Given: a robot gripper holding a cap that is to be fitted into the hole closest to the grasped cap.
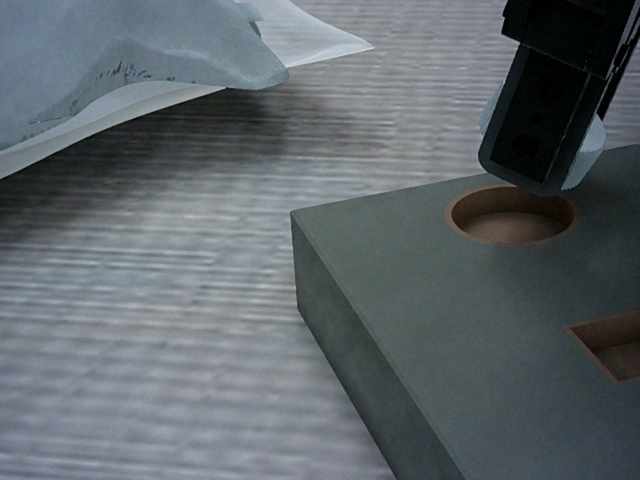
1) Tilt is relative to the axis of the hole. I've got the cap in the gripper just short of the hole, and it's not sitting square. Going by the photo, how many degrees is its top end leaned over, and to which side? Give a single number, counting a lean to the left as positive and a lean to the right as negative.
-31°
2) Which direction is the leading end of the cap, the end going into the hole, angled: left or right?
left
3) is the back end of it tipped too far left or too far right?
right
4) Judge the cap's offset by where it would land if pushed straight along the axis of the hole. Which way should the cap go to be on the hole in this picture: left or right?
left
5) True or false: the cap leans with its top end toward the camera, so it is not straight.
True
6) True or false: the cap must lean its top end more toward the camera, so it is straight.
False
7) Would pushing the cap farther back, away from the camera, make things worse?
Yes
